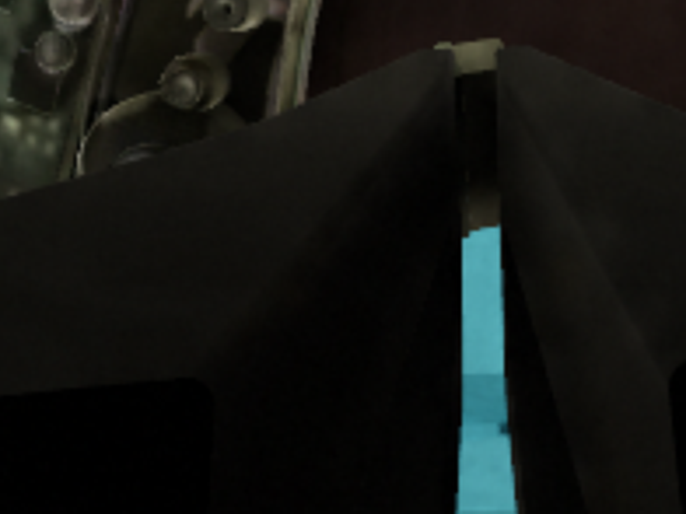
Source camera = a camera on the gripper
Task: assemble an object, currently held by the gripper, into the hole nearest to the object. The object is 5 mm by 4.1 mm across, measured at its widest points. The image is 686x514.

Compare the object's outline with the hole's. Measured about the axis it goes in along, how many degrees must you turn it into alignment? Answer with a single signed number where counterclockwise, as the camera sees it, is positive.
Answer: -11 degrees
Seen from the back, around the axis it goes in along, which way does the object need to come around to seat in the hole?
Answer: Clockwise
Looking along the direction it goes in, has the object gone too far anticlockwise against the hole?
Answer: Yes
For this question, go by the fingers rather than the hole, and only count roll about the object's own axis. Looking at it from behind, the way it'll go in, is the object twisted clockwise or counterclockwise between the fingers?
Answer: counterclockwise
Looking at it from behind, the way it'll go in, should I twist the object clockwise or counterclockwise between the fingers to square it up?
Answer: clockwise
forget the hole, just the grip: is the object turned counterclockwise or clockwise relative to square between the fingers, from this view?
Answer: counterclockwise
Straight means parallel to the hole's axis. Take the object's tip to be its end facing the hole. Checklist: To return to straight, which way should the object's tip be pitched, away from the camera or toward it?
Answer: The tip should be pitched 2° toward the camera.
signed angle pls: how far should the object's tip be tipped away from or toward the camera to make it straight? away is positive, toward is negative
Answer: -2°
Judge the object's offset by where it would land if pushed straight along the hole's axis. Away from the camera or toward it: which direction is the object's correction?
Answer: Away from the camera.
